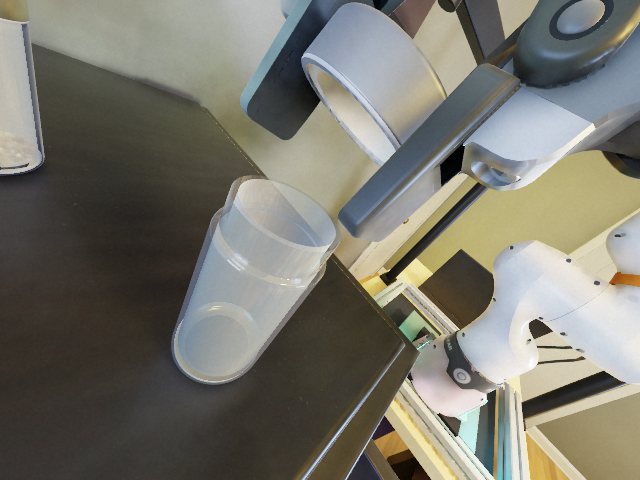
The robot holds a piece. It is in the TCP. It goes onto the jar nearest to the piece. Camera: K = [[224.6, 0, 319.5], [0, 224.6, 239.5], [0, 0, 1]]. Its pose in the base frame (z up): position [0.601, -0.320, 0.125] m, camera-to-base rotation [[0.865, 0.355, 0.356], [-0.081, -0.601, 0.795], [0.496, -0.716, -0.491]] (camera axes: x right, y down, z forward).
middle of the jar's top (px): (277, 236)
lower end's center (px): (356, 127)
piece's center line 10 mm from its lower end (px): (382, 99)
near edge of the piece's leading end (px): (374, 116)
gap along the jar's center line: 4.31 cm
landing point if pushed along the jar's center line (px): (292, 234)
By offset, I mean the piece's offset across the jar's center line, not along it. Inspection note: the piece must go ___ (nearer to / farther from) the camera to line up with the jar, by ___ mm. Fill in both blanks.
Nearer to, 6.3 mm
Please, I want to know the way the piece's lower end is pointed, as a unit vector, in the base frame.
[-0.28, -0.14, -0.95]
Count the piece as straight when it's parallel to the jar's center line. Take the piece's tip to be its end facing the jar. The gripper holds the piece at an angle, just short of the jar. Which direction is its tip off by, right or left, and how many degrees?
Left, 13.6 degrees
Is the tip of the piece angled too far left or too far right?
Too far left
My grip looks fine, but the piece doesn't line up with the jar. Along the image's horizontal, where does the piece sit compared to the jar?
To the right of it.
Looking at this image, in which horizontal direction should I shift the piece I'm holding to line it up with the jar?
To the left.
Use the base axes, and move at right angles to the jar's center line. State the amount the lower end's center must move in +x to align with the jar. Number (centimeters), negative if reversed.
-0.61
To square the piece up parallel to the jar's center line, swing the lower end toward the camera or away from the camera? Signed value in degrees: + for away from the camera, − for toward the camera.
12.5
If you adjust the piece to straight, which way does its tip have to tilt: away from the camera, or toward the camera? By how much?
Away from the camera, 12.5 degrees
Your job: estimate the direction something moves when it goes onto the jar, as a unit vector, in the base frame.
[0.00, 0.00, -1.00]
